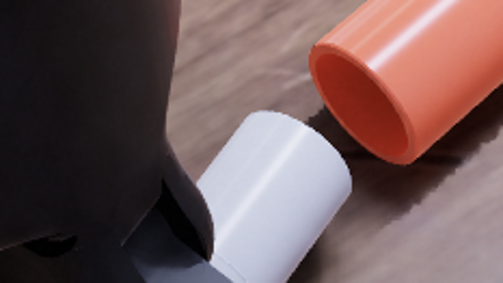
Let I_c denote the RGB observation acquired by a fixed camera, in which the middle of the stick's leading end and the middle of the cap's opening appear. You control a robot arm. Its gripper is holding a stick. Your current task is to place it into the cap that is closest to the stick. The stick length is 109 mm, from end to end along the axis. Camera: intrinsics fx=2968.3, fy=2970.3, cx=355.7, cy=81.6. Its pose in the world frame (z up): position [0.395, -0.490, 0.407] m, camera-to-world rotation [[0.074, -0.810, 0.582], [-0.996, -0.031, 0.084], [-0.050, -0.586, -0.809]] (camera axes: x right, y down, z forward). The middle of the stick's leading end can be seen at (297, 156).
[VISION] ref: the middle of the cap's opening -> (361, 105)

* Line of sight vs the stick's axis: 61°
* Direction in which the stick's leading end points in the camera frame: [0.52, -0.69, 0.51]
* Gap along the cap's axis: 15.3 mm
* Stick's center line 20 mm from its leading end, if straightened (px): (208, 233)
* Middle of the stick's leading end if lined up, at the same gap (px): (294, 162)
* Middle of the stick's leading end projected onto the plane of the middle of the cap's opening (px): (364, 98)
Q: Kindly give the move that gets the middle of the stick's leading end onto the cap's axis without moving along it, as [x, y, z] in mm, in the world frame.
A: [0.6, 0.7, -2.8]
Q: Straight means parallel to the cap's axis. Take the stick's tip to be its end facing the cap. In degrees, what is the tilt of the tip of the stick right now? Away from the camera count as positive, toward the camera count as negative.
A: +8°
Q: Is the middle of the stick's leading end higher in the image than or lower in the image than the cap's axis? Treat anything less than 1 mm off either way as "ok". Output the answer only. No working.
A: ok
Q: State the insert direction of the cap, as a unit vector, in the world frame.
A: [0.76, -0.65, 0.00]
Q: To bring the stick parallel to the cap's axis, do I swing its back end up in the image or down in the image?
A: Up
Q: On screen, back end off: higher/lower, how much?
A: Lower, 11°
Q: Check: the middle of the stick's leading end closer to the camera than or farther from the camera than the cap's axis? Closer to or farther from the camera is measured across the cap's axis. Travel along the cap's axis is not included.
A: Closer
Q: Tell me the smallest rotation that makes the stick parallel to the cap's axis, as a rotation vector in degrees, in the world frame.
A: [-1, -1, -14]
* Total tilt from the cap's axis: 14°
